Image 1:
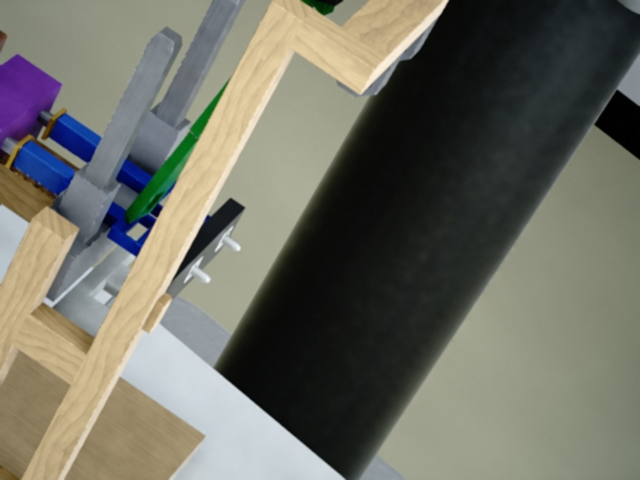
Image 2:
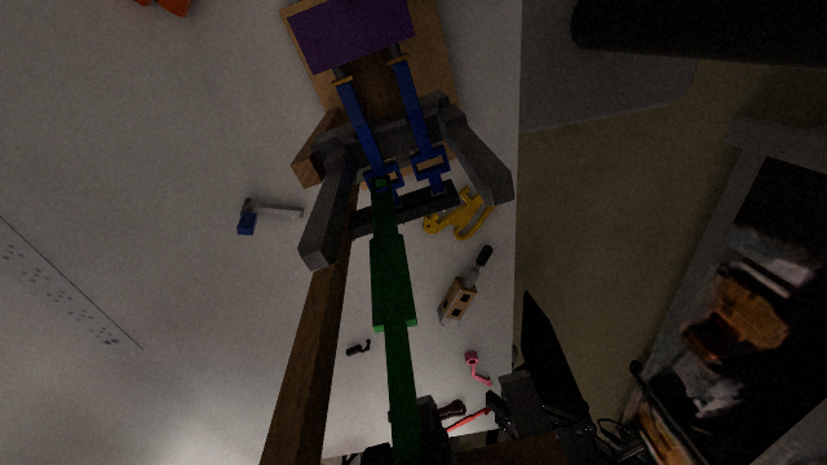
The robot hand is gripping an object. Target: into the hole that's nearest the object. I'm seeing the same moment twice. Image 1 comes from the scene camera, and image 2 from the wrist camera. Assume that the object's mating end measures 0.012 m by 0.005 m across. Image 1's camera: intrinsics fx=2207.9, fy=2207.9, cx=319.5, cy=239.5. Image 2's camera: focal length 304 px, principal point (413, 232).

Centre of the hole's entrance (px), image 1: (139, 226)
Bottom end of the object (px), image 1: (132, 219)
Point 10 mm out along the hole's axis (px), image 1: (148, 208)
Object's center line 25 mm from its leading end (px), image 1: (163, 180)
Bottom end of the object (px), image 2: (380, 176)
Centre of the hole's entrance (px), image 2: (384, 180)
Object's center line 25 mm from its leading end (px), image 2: (382, 201)
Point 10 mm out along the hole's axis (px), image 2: (384, 187)
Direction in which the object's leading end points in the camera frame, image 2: [-0.14, -0.66, 0.74]
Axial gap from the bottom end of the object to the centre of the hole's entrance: 1.5 mm
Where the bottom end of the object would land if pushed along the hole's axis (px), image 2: (380, 175)
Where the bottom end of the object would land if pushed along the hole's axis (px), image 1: (130, 222)
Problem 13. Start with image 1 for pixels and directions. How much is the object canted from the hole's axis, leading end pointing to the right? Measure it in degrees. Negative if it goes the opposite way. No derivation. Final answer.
-9
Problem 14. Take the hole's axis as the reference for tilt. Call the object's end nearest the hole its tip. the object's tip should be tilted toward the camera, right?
yes
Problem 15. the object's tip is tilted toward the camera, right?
no
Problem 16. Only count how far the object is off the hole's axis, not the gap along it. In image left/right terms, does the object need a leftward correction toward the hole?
No
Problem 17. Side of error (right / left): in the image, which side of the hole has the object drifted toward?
Left
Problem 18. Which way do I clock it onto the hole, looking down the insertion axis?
Counterclockwise
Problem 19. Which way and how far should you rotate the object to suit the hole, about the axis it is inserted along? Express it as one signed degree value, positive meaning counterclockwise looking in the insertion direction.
+11°
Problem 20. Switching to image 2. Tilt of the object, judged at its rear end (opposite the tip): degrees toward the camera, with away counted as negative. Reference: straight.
-9°
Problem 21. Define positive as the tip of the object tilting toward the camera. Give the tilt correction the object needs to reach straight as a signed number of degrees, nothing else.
-9
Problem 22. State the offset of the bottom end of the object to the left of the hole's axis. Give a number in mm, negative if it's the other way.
2.4
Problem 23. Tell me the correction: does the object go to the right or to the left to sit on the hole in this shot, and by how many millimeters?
To the right, 2.4 millimeters
